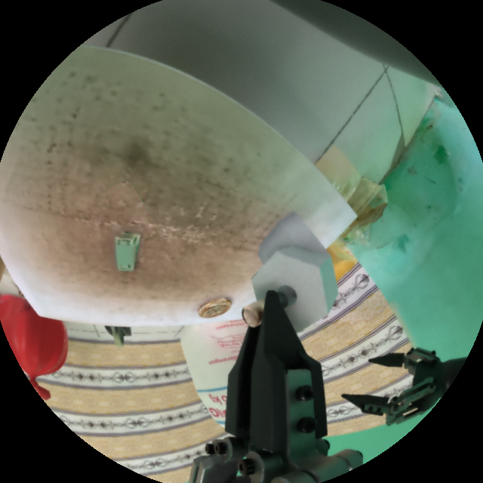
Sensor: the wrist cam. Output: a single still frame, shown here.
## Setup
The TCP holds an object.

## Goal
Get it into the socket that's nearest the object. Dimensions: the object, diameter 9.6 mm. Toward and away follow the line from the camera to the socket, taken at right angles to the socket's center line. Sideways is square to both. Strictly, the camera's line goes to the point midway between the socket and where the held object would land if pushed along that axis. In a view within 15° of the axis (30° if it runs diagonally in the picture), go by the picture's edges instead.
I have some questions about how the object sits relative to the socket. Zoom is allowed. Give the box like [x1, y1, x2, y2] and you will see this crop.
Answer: [220, 250, 320, 350]
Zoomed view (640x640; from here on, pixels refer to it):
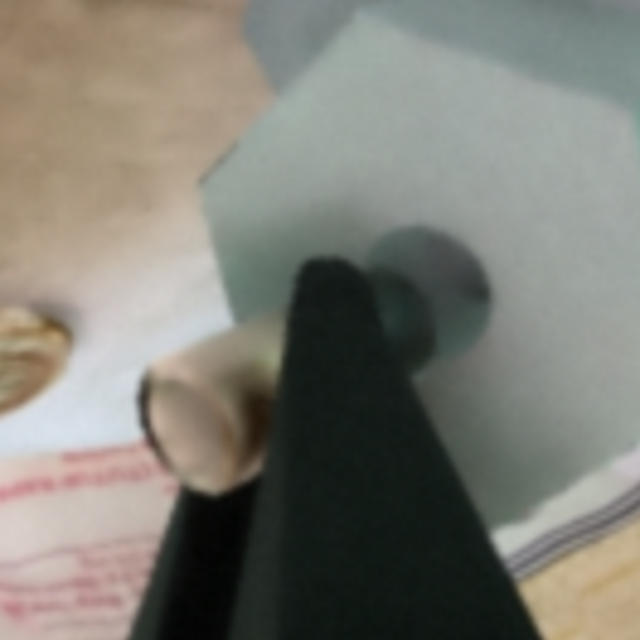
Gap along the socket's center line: 5.9 mm
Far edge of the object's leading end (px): [351, 352]
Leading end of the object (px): [387, 323]
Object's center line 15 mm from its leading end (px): [246, 397]
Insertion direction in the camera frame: [0.64, -0.11, 0.76]
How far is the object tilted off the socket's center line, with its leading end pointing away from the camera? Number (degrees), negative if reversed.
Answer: -7
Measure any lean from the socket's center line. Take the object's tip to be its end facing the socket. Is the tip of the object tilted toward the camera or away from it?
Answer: toward
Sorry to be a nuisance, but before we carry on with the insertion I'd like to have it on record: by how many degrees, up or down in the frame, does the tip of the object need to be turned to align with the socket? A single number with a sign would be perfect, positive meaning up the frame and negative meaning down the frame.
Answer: +7°
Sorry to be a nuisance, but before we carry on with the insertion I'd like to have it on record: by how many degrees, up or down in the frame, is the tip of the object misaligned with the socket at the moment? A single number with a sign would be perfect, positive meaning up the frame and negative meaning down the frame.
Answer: -7°
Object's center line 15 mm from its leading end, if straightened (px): [276, 408]
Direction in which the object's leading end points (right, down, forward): [0.76, -0.10, 0.64]
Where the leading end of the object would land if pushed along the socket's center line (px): [421, 295]
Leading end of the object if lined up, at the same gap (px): [390, 321]
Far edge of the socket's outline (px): [378, 331]
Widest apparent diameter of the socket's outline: 144 px
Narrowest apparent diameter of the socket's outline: 120 px
